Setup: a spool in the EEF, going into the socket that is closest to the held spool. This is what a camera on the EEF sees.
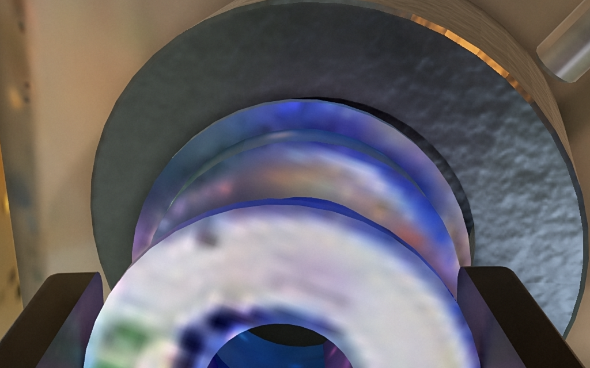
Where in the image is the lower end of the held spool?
[294, 274]

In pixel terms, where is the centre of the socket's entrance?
[319, 247]

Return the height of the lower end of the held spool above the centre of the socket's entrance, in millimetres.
19.4

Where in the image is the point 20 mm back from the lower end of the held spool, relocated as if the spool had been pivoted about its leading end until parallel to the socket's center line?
[262, 344]

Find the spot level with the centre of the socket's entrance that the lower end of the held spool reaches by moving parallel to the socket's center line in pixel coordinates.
[317, 223]

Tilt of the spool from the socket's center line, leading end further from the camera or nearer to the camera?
further

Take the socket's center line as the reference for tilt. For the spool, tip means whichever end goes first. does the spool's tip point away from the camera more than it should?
yes

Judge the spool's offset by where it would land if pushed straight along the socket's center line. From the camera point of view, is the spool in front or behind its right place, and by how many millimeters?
In front, 4.7 mm

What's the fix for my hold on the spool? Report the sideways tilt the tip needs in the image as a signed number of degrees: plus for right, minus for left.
7°

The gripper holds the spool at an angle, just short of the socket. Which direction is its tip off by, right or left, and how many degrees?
Left, 7 degrees
